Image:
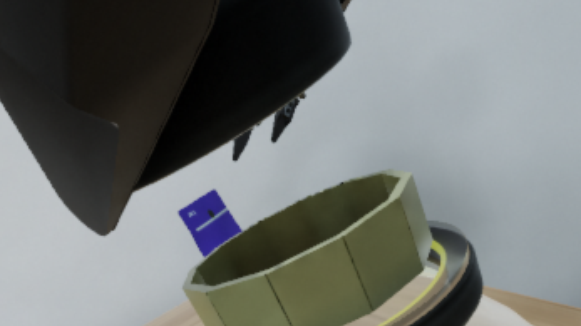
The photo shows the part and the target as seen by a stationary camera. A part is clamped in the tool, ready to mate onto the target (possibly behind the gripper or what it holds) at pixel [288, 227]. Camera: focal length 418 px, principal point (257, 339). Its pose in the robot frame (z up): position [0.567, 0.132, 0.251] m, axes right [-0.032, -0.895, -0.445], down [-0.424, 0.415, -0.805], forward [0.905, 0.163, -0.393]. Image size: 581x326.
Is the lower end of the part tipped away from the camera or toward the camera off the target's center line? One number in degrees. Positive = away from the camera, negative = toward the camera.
10.8
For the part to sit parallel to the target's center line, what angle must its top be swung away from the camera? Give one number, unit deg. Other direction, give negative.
10.8
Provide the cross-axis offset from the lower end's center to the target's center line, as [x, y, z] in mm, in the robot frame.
[-4.5, -3.5, 0.0]
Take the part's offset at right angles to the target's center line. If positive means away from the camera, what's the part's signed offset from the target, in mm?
+4.6 mm
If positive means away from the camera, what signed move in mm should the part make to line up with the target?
-4.6 mm
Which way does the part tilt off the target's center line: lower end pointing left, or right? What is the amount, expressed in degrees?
1.4 deg right
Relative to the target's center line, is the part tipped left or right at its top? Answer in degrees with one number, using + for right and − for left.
-1.4
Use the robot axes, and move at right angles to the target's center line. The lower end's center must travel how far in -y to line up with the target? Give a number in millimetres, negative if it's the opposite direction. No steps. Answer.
3.5
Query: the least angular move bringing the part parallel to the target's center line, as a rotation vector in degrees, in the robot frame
[1, 11, 0]
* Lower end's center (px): (211, 122)
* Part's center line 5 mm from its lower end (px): (192, 85)
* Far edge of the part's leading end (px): (207, 107)
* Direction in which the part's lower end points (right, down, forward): [0.45, 0.70, 0.55]
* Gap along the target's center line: 17.2 mm
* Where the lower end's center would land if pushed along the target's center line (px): (265, 232)
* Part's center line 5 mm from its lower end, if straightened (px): (193, 84)
